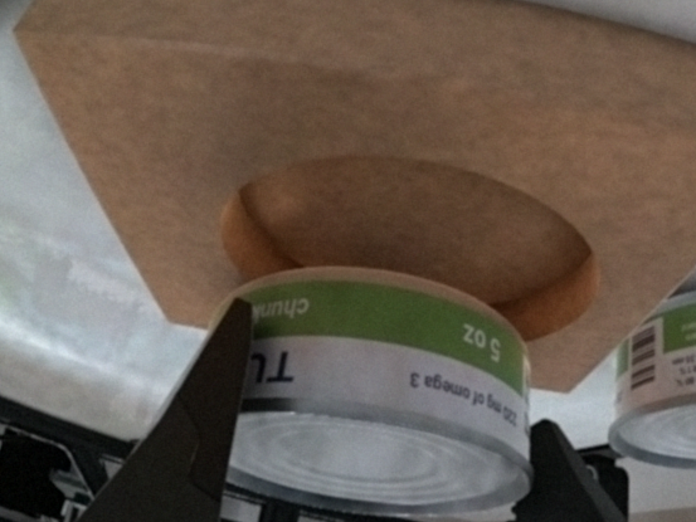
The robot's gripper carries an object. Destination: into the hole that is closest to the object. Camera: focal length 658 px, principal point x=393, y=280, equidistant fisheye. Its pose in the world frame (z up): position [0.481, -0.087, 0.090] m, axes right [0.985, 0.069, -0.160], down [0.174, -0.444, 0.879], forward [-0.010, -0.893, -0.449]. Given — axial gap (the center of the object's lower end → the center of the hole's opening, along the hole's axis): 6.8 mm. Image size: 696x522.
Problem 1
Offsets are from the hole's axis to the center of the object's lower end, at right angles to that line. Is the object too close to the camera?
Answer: No.
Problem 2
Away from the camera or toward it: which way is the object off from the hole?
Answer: away
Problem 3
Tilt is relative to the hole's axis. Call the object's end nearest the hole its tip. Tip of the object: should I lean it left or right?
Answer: Right.
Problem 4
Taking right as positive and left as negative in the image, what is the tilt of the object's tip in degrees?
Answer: -3°
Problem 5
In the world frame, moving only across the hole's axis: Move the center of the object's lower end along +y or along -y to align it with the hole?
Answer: +y
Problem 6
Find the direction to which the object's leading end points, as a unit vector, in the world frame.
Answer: [-0.05, -0.09, -0.99]
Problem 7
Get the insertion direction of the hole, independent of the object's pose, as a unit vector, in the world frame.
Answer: [0.00, 0.00, -1.00]
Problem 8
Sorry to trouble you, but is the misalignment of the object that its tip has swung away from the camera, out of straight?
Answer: Yes
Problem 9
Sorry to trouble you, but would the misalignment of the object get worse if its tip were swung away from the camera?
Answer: Yes
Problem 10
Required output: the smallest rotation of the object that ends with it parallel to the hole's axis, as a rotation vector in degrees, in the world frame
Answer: [5, -3, 0]
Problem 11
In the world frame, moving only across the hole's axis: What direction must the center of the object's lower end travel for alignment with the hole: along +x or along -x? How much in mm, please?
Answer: +x, 6 mm
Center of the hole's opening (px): x=405, y=275
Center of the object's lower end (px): x=369, y=348
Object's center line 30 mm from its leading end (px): x=355, y=458
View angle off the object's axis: 64 degrees
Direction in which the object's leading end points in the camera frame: [0.10, -0.84, 0.53]
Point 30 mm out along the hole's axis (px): x=383, y=404
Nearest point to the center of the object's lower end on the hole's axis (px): x=401, y=302
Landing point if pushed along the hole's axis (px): x=374, y=324
